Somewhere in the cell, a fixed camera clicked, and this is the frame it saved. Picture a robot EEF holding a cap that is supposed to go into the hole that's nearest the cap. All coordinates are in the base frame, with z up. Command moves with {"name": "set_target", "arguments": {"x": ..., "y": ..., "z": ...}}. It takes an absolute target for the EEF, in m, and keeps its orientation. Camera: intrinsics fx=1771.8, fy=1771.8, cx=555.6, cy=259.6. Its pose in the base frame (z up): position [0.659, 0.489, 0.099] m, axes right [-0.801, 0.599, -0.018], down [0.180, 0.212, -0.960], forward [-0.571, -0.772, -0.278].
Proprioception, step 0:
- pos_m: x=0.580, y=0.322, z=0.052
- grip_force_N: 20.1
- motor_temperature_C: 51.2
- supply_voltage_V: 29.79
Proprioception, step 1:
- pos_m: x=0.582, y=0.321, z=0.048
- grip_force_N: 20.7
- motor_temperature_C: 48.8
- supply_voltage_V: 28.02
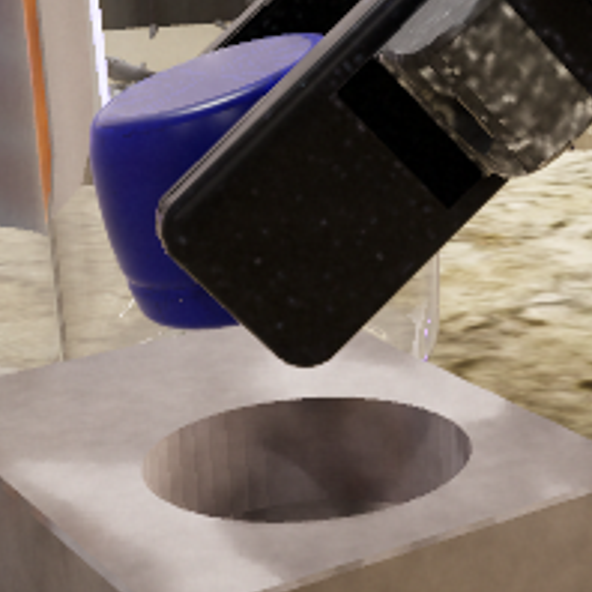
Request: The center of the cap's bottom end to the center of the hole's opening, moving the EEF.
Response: {"name": "set_target", "arguments": {"x": 0.580, "y": 0.321, "z": 0.026}}
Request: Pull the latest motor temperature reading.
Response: 48.8 C
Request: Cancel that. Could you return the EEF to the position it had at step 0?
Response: {"name": "set_target", "arguments": {"x": 0.580, "y": 0.322, "z": 0.052}}
